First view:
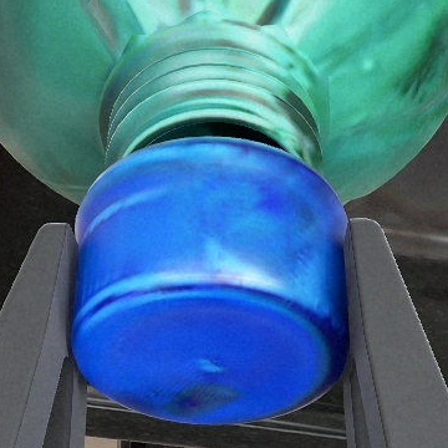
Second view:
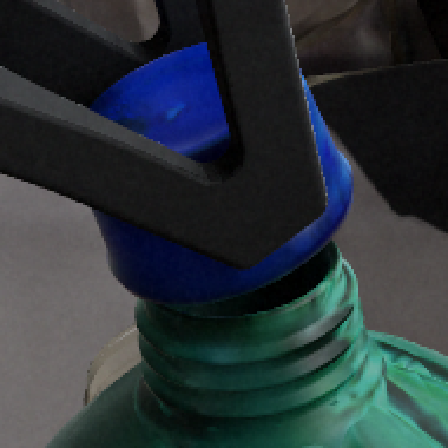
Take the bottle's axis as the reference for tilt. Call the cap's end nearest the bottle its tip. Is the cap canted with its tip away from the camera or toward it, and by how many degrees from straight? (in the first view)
Tip toward the camera, 12.1°
